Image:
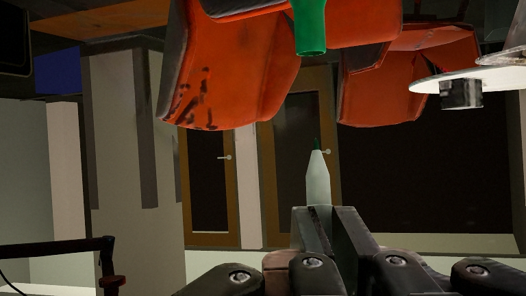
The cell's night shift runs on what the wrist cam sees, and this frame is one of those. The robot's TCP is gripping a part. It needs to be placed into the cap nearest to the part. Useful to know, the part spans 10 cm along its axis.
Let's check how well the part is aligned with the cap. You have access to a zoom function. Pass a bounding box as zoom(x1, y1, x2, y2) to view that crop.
zoom(190, 0, 400, 210)
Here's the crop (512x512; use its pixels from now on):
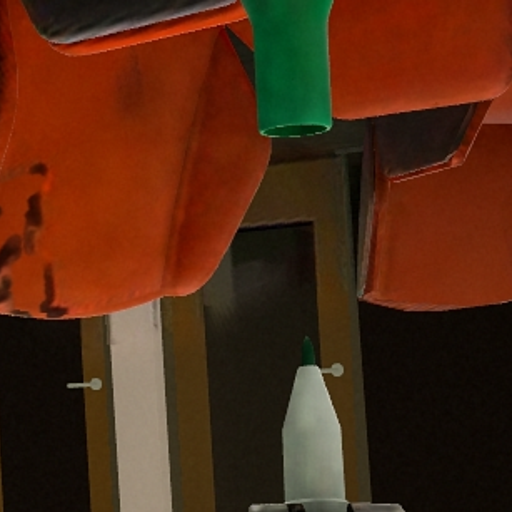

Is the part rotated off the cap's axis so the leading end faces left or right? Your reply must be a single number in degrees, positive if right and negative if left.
0

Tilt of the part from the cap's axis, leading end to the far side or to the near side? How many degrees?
Far side, 15°

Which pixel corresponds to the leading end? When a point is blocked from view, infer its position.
(306, 334)

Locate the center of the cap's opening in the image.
(295, 130)

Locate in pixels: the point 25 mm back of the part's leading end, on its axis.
(315, 505)

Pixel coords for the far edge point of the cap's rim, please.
(295, 136)

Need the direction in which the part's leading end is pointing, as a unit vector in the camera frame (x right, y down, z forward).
[-0.02, -0.97, 0.25]

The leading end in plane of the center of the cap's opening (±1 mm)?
No

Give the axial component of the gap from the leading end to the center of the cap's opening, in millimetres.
30 mm

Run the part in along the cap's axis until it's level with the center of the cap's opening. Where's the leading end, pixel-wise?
(295, 130)

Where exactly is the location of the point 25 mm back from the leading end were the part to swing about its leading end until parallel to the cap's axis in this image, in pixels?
(315, 506)
